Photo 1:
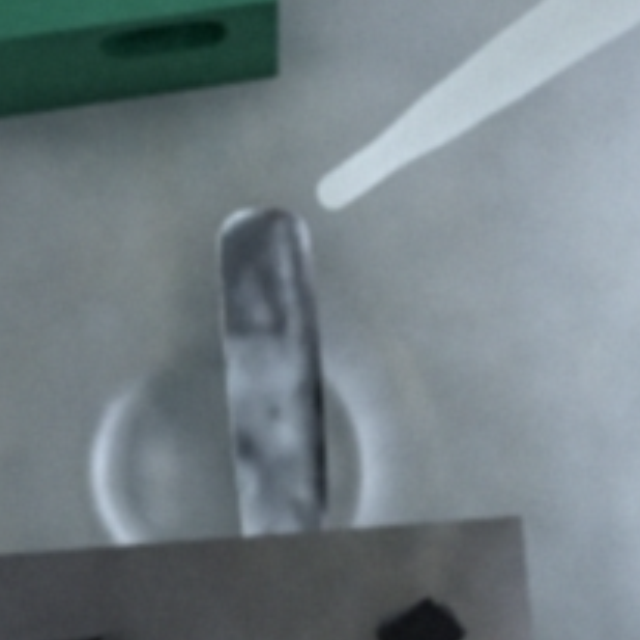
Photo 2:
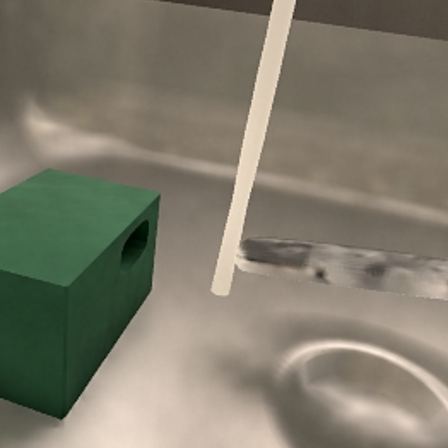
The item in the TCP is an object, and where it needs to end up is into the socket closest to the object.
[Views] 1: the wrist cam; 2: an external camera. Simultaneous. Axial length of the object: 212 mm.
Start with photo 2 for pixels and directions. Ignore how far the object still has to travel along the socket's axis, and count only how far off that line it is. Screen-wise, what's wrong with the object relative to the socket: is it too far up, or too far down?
It's too far up on the screen.
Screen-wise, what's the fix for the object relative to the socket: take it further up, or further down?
Take it further down on the screen.
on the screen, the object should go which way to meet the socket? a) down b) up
a
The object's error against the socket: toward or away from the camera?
Away
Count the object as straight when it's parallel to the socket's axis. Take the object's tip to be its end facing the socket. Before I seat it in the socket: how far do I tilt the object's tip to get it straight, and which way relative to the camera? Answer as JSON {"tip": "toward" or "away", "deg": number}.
{"tip": "toward", "deg": 9.7}
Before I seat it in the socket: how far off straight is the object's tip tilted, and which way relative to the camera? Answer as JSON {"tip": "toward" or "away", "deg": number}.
{"tip": "away", "deg": 9.7}
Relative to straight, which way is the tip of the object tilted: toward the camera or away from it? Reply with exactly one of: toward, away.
away
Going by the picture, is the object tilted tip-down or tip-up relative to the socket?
tip-down
